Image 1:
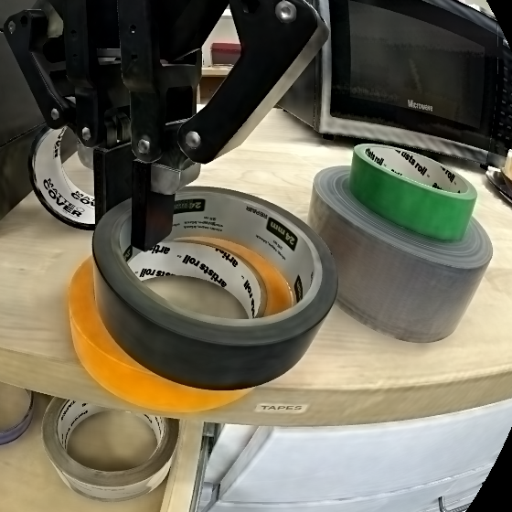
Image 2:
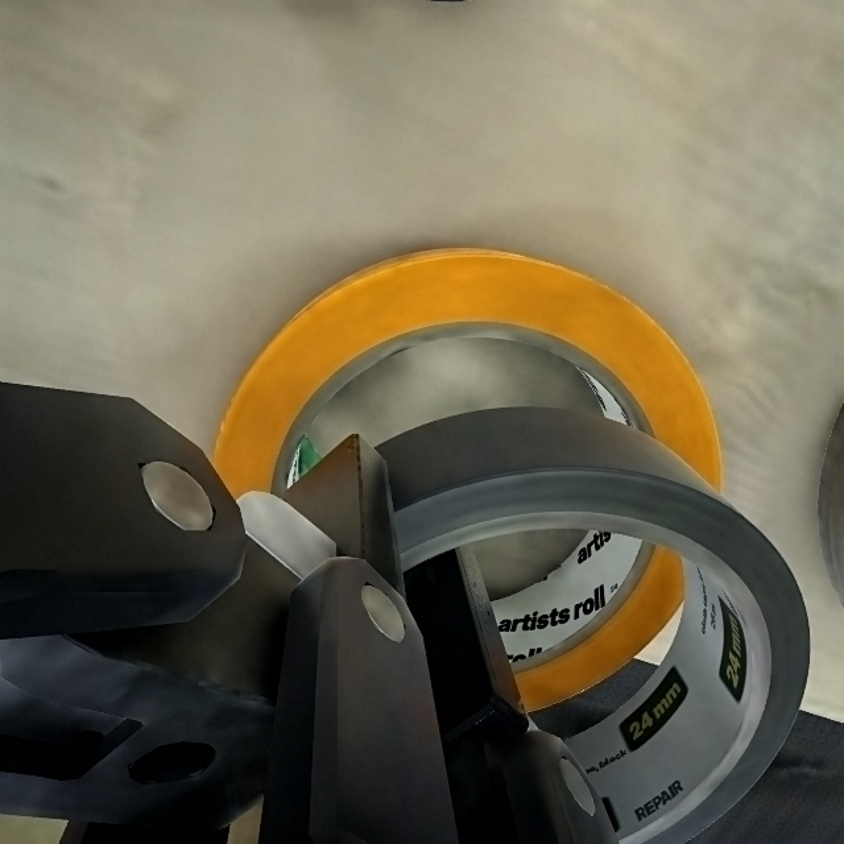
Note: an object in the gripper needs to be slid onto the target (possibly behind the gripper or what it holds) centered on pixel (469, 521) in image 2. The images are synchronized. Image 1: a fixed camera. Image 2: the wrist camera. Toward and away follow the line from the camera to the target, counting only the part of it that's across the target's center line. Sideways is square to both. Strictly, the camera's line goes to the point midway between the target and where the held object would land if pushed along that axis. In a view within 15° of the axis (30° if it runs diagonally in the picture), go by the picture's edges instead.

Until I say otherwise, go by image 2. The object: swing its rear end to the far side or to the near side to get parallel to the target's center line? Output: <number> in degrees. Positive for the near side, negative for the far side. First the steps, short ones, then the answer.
Leading end at (502, 622)
20 mm back along its center line: (526, 704)
If it were straight, that would be at (522, 698)
The difference has a component of 7.4 px to the far side
At about 4.63 px/mm, that's 7.4 / 4.63 = 1.6 mm
Its rear end leans asin(1.6 / 20) = 5° that way, so its leading end points to the near side
So: 5

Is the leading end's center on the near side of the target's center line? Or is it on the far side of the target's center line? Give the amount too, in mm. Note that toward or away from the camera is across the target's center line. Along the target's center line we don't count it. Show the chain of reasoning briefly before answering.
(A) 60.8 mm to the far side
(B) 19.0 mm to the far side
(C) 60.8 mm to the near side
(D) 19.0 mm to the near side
Image 2: leading end at (502, 622), target at (469, 521)
Image 1: leading end at (209, 289), target at (181, 283)
Let g be the gap along the axis, d the offset away from image 2's camera, and s the offset to the right in image 2
s ≈ 1.2 mm
In image 2 it looks 21.0 mm out along the axis: 0.49 g + 0.87 d - 0.01 s = 21.0
In image 1 it looks -1.8 mm out along the axis: 0.79 g - 0.5 d + 0.35 s = -1.8
Solving: g = 9.2 mm, d = 19.0 mm
So: B

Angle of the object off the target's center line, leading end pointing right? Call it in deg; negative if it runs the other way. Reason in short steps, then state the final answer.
Leading end at (502, 622)
20 mm back along its center line: (526, 704)
If it were straight, that would be at (522, 698)
The difference has a component of 2.2 px right
At about 5.88 px/mm, that's 2.2 / 5.88 = 0.4 mm
Its rear end leans asin(0.4 / 20) = 1° that way, so its leading end points left
So: -1

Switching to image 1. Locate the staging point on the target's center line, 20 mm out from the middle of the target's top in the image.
(184, 246)

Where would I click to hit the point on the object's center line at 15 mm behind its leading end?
(215, 260)

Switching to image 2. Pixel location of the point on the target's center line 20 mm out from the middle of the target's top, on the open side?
(483, 576)

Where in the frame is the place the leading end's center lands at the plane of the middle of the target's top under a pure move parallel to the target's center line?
(494, 595)

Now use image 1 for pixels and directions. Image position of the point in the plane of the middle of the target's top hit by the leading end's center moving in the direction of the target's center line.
(206, 306)

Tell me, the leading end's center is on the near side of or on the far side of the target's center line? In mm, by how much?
14.2 mm to the near side

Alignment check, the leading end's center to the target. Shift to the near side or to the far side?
far side

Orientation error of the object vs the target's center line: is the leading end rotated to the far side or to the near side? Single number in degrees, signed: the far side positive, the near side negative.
3

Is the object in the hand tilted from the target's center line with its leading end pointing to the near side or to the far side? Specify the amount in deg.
3° to the far side
